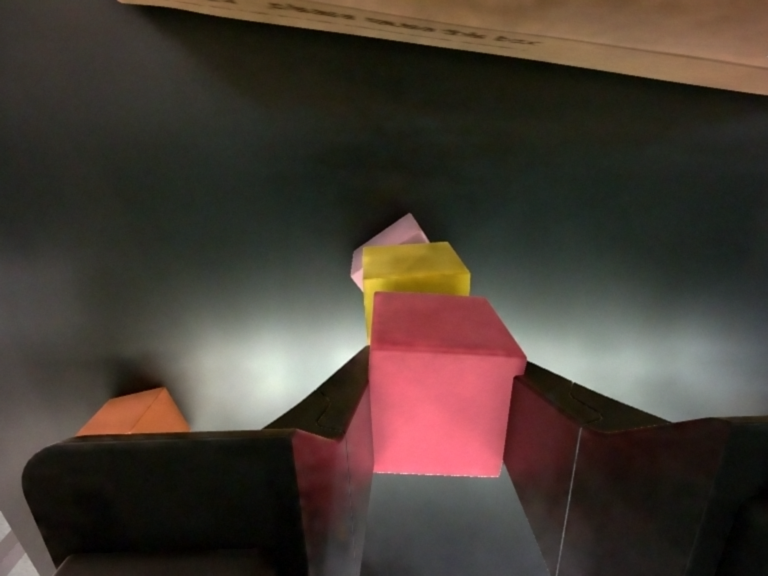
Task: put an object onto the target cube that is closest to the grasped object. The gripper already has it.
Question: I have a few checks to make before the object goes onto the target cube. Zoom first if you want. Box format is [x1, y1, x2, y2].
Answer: [300, 250, 570, 520]
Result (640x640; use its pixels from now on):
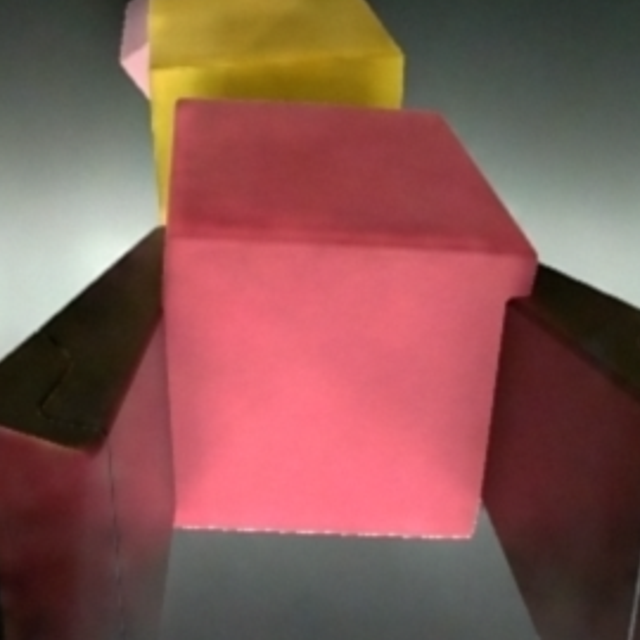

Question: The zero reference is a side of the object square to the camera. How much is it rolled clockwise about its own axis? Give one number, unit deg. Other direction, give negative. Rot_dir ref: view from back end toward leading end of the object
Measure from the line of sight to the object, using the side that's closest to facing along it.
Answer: 17

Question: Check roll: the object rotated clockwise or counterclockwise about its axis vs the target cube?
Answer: clockwise

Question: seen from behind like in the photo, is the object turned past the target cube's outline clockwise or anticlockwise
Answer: clockwise

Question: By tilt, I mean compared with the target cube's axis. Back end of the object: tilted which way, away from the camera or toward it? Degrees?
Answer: Toward the camera, 3°

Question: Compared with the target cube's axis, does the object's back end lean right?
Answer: no

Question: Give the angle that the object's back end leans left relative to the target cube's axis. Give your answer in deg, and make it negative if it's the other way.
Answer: 2

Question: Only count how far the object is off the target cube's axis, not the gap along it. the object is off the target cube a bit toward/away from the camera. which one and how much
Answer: away, 4 mm

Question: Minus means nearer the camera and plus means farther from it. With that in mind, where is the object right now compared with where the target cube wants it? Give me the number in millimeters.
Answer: +4 mm

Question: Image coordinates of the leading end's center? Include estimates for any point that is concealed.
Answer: [293, 222]

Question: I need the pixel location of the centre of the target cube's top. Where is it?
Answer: [278, 173]

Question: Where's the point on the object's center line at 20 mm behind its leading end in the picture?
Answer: [311, 310]

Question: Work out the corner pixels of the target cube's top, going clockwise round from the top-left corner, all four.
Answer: [146, 67], [406, 51], [395, 266], [163, 282]

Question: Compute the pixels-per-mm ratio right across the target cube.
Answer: 7.0

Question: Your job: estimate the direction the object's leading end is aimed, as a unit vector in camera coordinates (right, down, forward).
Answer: [0.00, -0.36, 0.93]

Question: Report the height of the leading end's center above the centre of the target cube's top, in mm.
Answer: 6

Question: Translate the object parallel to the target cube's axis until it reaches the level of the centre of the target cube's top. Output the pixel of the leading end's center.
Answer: [287, 198]
